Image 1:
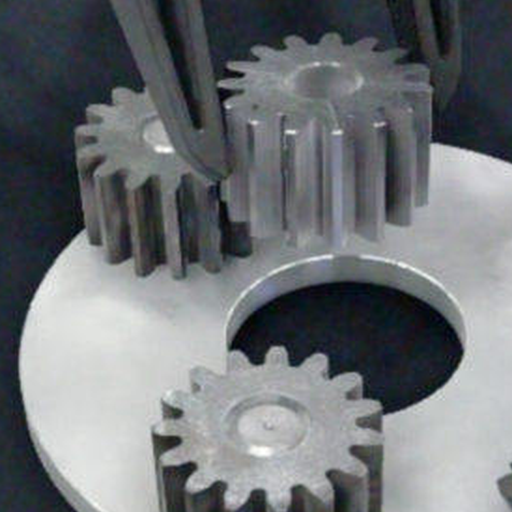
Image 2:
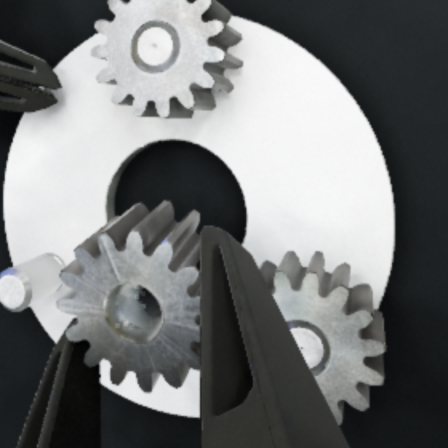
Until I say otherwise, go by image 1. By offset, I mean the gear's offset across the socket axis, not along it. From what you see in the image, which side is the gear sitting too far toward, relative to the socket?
The left
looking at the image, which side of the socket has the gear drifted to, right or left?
left
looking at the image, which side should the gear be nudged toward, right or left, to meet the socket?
right
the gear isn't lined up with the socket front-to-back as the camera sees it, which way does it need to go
forward, toward the camera
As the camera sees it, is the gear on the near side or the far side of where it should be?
the far side
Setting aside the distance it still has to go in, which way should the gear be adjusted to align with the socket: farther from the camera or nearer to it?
Nearer
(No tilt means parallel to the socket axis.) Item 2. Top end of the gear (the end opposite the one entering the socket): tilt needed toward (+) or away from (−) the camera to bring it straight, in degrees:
7.9°
